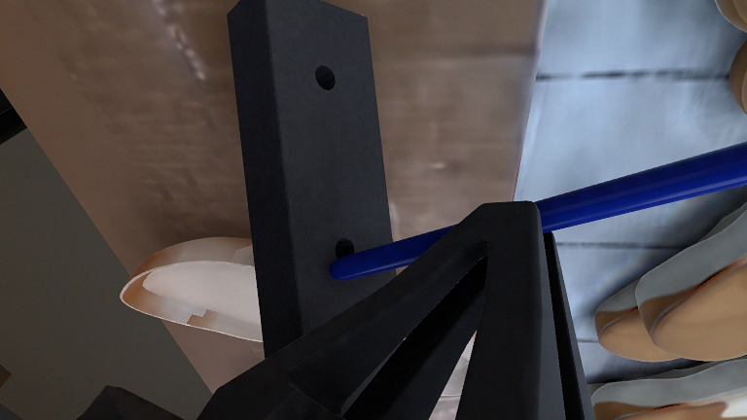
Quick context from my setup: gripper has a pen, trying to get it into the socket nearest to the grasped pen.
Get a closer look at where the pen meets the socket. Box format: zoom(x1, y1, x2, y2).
zoom(280, 200, 420, 340)
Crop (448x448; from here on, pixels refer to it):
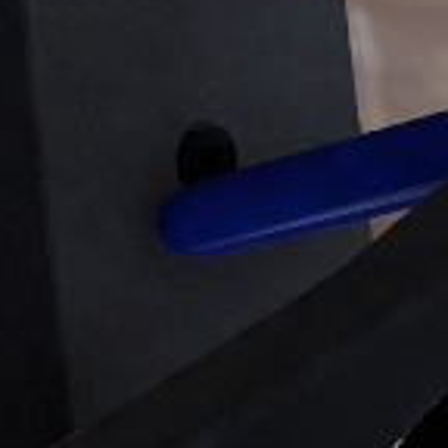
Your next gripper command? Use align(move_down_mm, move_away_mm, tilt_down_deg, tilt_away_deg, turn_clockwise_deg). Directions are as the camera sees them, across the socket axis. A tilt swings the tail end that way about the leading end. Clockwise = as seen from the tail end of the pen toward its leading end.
align(-7.0, 6.6, 12, -10, 0)
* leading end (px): (176, 226)
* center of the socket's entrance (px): (207, 160)
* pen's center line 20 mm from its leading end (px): (329, 185)
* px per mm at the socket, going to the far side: 7.0
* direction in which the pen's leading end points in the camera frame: [-0.79, 0.28, 0.55]
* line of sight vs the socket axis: 40 deg
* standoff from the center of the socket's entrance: 0.003 m
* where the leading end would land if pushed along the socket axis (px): (157, 225)
